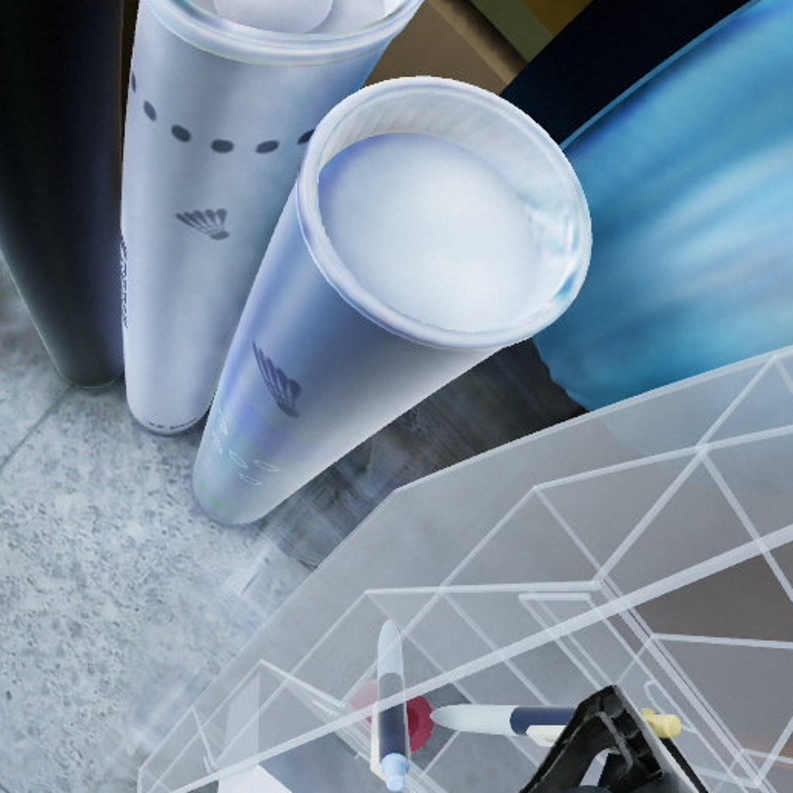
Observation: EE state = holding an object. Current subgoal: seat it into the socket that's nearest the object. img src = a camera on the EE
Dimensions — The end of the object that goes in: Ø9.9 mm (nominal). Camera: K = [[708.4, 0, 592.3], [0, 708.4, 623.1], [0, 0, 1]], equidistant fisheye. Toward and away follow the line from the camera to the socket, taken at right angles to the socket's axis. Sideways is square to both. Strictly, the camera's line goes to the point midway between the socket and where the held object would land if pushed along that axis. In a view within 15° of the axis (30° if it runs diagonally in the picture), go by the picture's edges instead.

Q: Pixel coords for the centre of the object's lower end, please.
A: [432, 715]

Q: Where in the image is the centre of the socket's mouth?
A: [403, 722]

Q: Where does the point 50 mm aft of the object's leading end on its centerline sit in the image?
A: [489, 718]

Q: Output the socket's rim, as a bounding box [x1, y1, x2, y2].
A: [388, 706, 419, 738]

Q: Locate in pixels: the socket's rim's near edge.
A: [389, 716]

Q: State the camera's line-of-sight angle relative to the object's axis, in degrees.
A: 24.7 degrees

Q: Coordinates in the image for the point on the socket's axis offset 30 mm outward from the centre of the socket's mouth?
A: [429, 734]

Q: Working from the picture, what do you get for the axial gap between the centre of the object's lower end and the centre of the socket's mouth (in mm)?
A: 10.9 mm

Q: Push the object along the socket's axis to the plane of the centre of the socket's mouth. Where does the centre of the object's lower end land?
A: [423, 712]

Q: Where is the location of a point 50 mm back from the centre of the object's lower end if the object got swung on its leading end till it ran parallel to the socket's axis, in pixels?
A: [484, 735]

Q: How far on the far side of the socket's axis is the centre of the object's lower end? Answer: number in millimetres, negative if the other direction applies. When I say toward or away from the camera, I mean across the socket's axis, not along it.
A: 6.7

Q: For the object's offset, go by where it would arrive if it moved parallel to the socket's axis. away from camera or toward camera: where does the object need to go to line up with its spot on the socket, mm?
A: toward camera, 6.7 mm

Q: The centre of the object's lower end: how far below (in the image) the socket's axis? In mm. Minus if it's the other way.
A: -7.5

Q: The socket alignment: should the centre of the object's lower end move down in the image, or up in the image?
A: Down

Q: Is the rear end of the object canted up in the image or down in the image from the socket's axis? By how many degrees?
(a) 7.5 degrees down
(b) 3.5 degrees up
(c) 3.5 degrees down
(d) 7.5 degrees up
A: d

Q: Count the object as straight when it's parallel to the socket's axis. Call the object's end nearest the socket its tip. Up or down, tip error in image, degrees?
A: Down 7.5°
